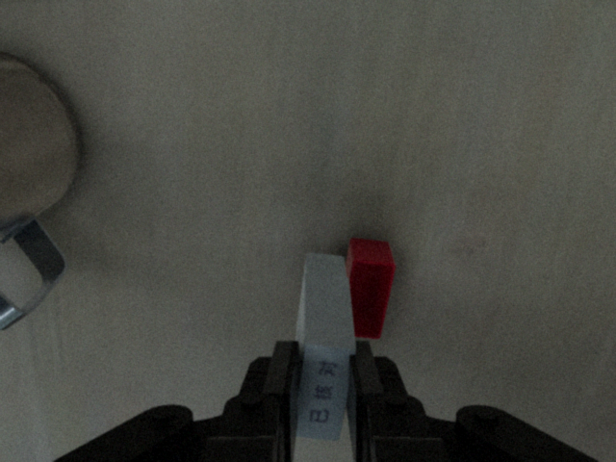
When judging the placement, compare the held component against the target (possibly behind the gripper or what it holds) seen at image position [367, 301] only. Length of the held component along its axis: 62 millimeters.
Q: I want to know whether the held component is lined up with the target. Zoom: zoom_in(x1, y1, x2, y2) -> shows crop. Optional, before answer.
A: zoom_in(190, 130, 480, 420)
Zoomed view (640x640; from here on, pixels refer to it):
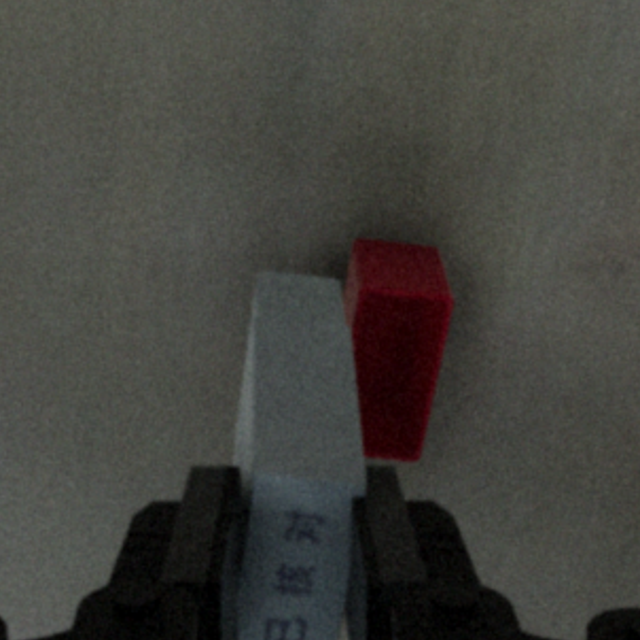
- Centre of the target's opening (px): [390, 377]
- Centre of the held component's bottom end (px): [286, 359]
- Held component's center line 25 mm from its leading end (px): [288, 433]
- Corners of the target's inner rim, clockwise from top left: [364, 290], [449, 300], [415, 459], [335, 450]
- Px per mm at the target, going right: 5.3
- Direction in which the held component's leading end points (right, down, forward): [0.01, -0.37, 0.93]
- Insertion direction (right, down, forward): [0.02, -0.40, 0.91]
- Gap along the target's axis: 0.0030 m
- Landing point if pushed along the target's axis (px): [286, 350]
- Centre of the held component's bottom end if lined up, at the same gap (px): [392, 386]
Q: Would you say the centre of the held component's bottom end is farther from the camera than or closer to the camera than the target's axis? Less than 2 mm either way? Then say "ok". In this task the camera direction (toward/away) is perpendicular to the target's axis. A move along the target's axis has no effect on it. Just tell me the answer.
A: Closer
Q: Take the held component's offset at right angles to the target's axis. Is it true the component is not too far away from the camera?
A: Yes
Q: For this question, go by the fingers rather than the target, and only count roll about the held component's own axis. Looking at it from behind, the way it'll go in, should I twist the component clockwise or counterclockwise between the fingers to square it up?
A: counterclockwise
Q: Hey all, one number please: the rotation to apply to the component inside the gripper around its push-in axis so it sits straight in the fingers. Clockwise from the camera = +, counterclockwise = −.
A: -8°
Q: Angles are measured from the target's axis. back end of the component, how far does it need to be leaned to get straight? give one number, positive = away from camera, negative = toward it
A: +2°
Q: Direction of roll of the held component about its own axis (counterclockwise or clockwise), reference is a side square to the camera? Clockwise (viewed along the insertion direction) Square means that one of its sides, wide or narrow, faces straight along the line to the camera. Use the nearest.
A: Clockwise
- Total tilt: 2 degrees
